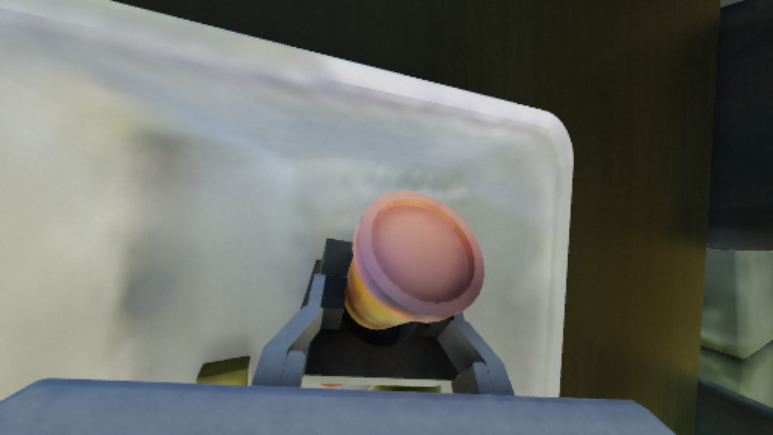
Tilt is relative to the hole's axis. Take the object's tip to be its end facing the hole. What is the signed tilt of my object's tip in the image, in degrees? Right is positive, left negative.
-3°
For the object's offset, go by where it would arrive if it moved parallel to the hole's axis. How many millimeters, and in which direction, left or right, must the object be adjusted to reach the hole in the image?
5.2 mm, right
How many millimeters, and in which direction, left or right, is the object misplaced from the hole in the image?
5.2 mm, left
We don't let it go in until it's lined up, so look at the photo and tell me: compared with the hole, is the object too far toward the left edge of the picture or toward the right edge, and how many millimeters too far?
Toward the left edge, 5.2 mm
